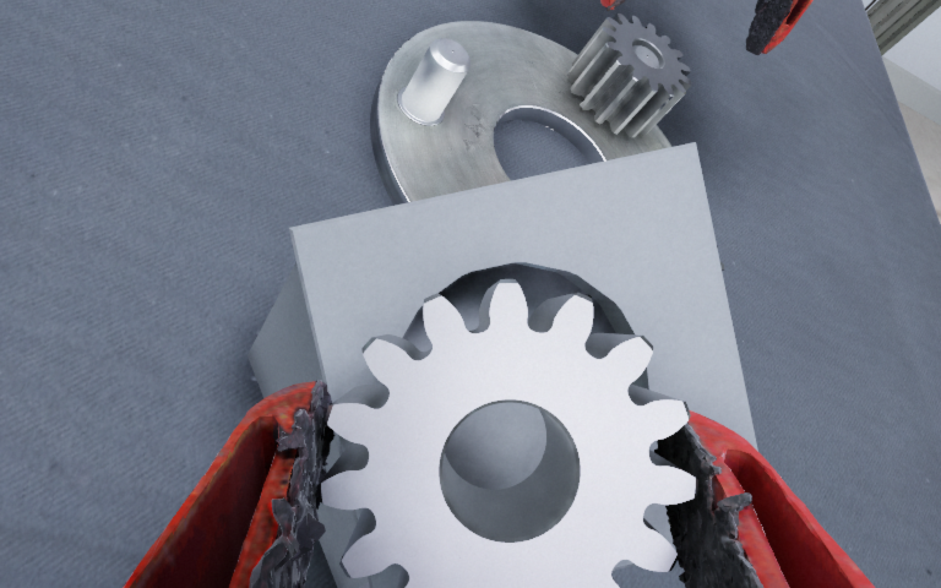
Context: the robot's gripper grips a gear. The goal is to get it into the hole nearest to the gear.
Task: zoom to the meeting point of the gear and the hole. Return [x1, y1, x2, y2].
[190, 58, 720, 588]
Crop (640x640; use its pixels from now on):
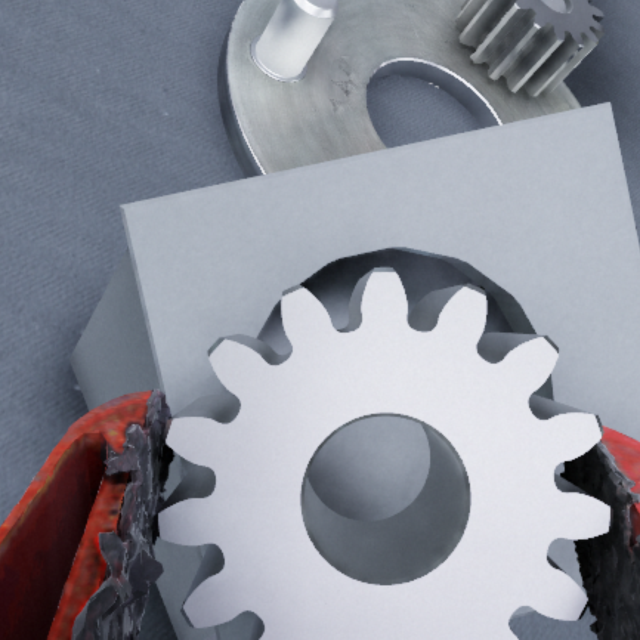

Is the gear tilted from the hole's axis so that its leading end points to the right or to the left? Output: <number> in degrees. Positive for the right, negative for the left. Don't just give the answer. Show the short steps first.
Leading end at (367, 457)
20 mm back along its center line: (381, 488)
If it were straight, that would be at (385, 502)
The difference has a component of 4.3 px to the left
At about 10.23 px/mm, that's 4.3 / 10.23 = 0.4 mm
Its back end leans asin(0.4 / 20) = 1° that way, so its leading end points to the right
So: 1

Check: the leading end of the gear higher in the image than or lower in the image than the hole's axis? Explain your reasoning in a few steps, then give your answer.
Leading end at (367, 457), hole at (398, 406)
Gap along the axis ≈ 19.4 mm
Pushed straight in, it lands at (354, 426)
Its miss has a component of 19.5 px toward the bottom of the picture
Scale that way ≈ 7.05 px/mm
Offset = 19.5 / 7.05 = 2.8 mm
So: lower

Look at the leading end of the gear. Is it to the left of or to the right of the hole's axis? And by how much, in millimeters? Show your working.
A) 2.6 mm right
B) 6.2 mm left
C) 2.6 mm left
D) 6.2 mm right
Leading end at (367, 457), hole at (398, 406)
Gap along the axis ≈ 19.4 mm
Pushed straight in, it lands at (354, 426)
Its miss has a component of 43.5 px to the left
Scale that way ≈ 7.05 px/mm
Offset = 43.5 / 7.05 = 6.2 mm
So: B

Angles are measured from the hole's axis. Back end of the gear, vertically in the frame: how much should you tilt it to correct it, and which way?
4°, down

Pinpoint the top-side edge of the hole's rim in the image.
(398, 246)

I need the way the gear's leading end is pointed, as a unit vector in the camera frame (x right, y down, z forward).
[-0.04, 0.04, 1.00]
